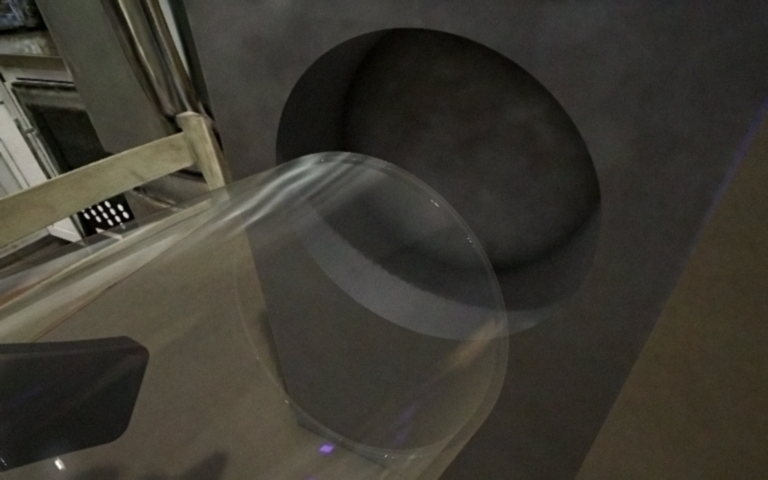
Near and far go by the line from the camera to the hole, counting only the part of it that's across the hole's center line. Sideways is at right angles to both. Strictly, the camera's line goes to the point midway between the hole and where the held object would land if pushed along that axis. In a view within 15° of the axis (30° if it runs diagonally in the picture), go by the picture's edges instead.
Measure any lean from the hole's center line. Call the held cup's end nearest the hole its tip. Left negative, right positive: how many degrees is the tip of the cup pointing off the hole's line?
12°
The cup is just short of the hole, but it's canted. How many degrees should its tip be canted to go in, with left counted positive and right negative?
+12°
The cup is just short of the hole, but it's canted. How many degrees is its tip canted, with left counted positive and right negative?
-12°
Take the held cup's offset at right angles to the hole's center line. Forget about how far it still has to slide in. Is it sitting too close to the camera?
No
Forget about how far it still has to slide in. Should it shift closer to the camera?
Yes
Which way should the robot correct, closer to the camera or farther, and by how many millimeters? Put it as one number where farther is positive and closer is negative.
-22.2 mm
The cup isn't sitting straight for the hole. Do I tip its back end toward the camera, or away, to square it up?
Away
